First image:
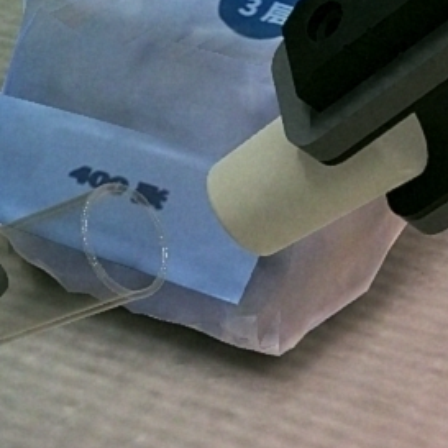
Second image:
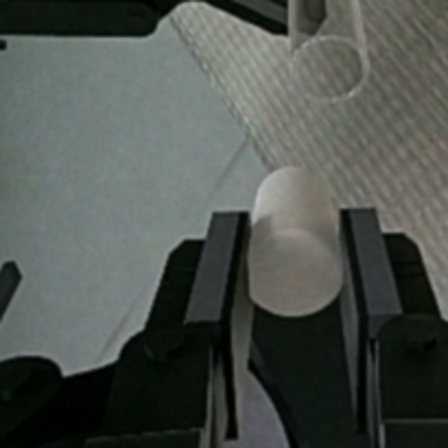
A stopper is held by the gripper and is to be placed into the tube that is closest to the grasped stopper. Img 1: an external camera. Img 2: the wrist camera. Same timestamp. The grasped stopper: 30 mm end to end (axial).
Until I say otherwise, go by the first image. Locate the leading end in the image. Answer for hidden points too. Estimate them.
[239, 212]
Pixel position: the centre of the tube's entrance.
[128, 239]
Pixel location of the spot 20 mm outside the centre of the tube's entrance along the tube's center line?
[216, 207]
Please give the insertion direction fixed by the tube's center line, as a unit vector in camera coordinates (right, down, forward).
[-0.83, 0.25, 0.50]
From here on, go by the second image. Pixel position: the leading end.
[293, 197]
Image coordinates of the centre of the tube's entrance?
[329, 71]
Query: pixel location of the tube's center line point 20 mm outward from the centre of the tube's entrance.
[333, 120]
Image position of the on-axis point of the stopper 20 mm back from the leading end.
[293, 247]
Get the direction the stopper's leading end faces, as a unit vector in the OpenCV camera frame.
[-0.07, -0.41, 0.91]
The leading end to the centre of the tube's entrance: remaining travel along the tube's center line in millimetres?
34.4 mm
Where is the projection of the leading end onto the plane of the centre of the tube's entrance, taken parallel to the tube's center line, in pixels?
[292, 105]
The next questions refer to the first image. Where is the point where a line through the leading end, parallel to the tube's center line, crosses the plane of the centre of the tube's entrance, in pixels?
[80, 270]
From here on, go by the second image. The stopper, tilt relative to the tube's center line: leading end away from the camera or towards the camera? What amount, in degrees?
14 degrees away
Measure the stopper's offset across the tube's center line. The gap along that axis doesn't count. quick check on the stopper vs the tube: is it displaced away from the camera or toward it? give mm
away from the camera, 10.0 mm
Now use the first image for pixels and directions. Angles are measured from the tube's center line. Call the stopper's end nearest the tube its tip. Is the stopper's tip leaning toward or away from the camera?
It's leaning toward the camera.
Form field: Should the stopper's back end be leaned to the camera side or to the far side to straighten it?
The back end should be leaned 9° to the camera side.
